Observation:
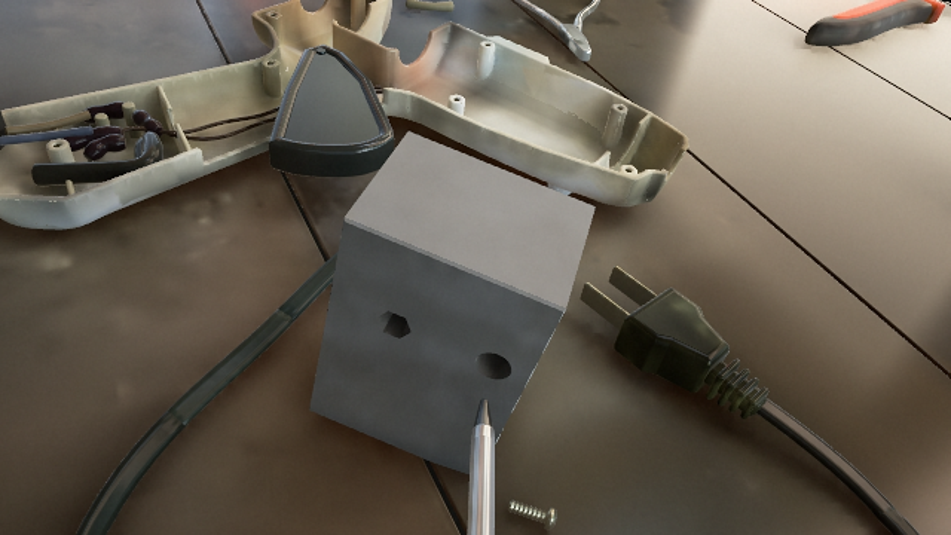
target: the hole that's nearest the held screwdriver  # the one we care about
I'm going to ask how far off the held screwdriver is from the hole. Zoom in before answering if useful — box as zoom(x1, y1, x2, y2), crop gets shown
zoom(320, 305, 550, 535)
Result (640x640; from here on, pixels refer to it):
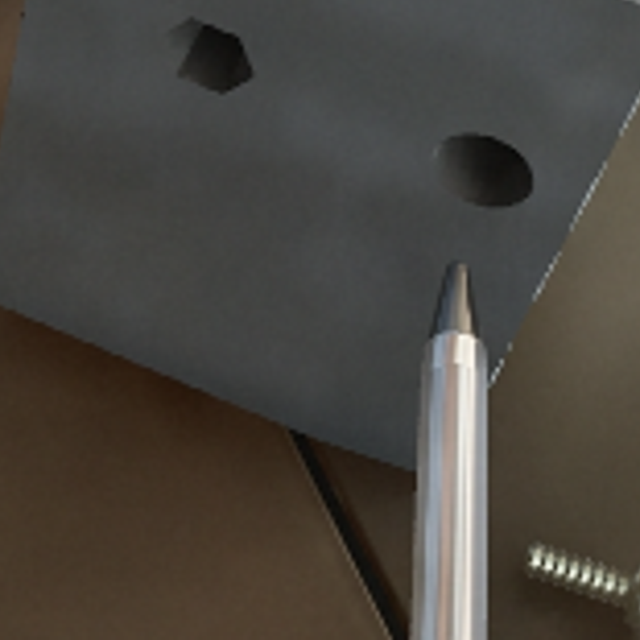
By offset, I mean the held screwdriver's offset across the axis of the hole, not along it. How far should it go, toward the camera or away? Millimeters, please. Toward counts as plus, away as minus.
+5.0 mm
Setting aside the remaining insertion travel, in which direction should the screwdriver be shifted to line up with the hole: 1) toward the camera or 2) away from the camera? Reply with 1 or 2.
1
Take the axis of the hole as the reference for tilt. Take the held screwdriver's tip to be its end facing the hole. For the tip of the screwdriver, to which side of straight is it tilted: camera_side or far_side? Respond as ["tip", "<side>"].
["tip", "far_side"]
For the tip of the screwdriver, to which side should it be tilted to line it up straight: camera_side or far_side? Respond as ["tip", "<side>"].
["tip", "camera_side"]
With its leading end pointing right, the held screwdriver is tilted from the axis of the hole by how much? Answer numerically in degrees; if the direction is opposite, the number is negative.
-15
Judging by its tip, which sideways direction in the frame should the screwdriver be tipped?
Right
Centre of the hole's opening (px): (482, 171)
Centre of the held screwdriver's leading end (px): (456, 266)
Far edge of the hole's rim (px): (470, 203)
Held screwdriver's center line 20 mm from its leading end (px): (452, 532)
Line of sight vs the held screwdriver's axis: 50 deg
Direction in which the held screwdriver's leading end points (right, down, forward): [0.02, -0.63, 0.78]
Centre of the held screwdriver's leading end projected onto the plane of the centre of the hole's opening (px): (473, 220)
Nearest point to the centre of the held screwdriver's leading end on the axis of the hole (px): (465, 217)
